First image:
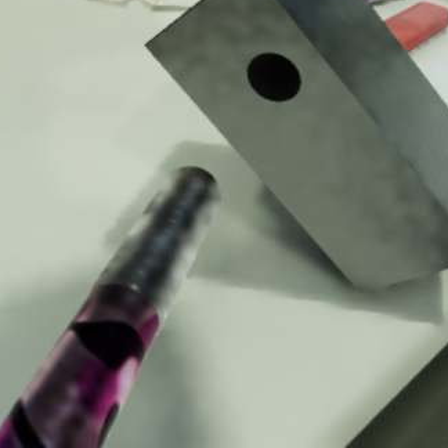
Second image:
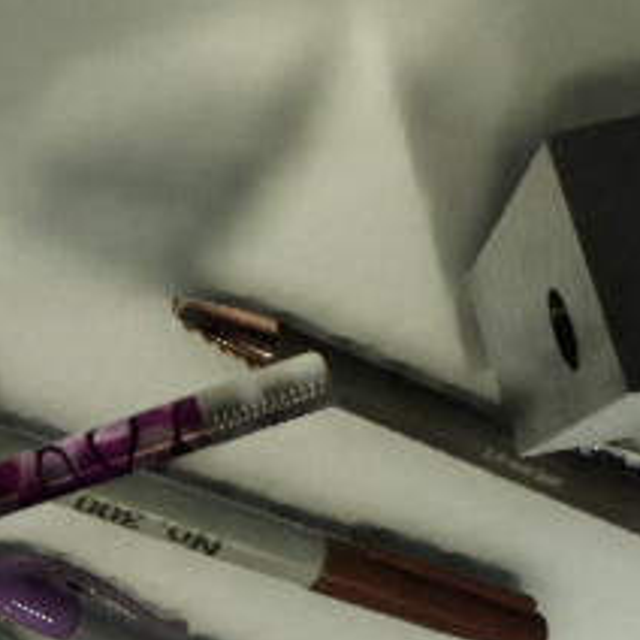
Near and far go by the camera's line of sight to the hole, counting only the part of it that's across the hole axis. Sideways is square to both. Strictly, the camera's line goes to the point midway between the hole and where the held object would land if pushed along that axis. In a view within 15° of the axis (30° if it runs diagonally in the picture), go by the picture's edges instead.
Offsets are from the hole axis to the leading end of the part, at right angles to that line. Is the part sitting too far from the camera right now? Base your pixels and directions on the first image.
No

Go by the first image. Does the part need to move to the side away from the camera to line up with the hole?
Yes

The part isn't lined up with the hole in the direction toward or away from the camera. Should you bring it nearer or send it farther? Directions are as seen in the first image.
Farther

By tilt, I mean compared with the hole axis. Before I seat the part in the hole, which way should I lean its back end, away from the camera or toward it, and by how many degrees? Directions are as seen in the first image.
Away from the camera, by 7.9 degrees.

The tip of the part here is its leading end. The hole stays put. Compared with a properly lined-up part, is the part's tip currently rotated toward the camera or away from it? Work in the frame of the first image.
The tip is rotated 7.9° away from the camera.

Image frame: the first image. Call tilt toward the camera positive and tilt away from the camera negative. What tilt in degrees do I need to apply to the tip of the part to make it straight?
+7.9°

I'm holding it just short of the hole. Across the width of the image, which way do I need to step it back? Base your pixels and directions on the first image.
To the right.

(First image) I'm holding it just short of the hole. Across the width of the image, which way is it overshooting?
To the left.

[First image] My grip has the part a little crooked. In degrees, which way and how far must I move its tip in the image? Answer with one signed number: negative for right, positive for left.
-1.9°
